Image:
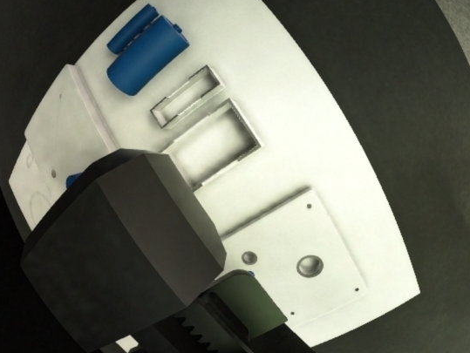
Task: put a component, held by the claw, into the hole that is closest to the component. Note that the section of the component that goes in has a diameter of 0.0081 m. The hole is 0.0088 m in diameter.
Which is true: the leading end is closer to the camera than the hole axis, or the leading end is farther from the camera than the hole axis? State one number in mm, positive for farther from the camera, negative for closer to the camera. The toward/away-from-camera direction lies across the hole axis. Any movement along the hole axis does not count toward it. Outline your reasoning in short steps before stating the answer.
Leading end at (249, 275), hole at (249, 258)
Gap along the axis ≈ 15.4 mm
Pushed straight in, it lands at (251, 264)
Its miss has a component of 5.6 px farther from the camera
Scale that way ≈ 1.05 px/mm
Offset = 5.6 / 1.05 = 5.3 mm
So: 5.3
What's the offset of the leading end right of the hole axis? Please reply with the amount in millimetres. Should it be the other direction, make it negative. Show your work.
Leading end at (249, 275), hole at (249, 258)
Gap along the axis ≈ 15.4 mm
Pushed straight in, it lands at (251, 264)
Its miss has a component of 3.6 px right
Scale that way ≈ 1.25 px/mm
Offset = 3.6 / 1.25 = 2.9 mm
So: 2.9
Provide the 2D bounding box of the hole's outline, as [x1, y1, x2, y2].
[244, 253, 255, 263]
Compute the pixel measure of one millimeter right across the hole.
1.3
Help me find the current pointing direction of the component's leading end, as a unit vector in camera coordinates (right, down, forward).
[0.11, -0.27, 0.96]
